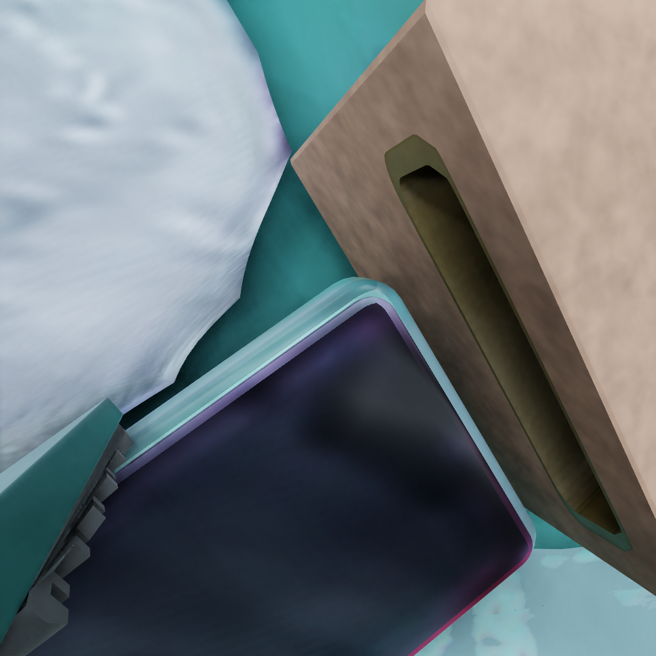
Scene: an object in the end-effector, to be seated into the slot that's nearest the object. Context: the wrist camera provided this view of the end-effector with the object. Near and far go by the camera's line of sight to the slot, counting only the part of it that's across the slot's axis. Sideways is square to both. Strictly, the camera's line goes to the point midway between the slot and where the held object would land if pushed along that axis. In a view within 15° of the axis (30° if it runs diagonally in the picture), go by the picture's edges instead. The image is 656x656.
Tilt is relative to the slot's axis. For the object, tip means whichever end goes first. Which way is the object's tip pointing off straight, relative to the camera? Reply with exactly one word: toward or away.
toward

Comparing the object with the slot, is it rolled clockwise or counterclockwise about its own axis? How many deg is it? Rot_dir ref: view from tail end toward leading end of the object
1 deg clockwise

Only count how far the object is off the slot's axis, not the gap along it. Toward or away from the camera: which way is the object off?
Away from the camera
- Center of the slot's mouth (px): (517, 372)
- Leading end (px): (464, 415)
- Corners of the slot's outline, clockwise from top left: (392, 181), (438, 159), (627, 543), (566, 506)
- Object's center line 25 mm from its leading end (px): (368, 489)
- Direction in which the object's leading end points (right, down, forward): [0.81, -0.58, 0.10]
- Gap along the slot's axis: 7 mm
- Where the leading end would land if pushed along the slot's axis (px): (488, 394)
